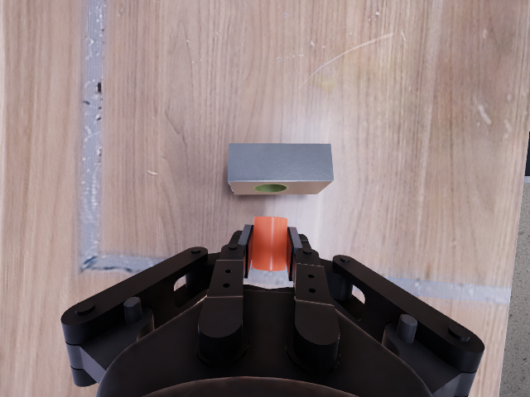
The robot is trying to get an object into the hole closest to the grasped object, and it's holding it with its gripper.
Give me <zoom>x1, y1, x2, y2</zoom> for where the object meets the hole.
<zoom>180, 140, 350, 310</zoom>
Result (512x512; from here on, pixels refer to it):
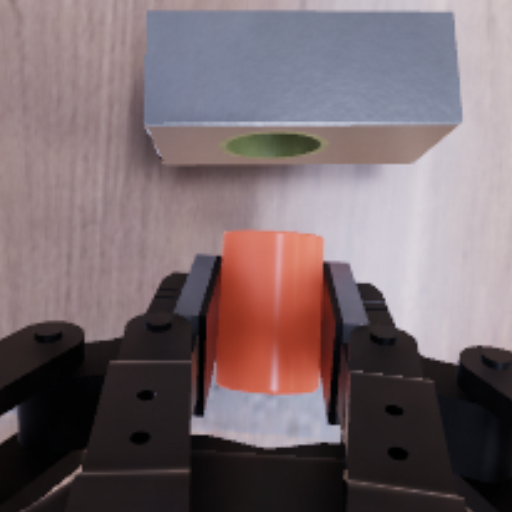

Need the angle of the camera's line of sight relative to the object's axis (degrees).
85

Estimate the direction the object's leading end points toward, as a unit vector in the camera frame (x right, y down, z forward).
[0.05, -0.98, 0.18]

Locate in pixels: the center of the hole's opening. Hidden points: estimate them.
(273, 146)

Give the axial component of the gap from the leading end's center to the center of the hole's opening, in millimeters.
26.5

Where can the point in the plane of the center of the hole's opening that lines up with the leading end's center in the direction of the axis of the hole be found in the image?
(271, 132)

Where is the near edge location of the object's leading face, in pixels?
(273, 230)

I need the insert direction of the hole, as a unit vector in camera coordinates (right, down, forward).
[-0.01, -0.98, 0.21]

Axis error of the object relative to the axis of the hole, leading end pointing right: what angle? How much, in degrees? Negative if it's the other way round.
+4

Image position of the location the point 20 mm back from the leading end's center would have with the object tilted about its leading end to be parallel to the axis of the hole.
(275, 318)

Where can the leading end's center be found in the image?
(273, 235)

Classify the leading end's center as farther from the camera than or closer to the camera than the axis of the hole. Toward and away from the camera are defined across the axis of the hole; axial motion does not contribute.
Closer

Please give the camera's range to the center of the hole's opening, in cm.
17.7 cm

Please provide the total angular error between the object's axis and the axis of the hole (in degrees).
4
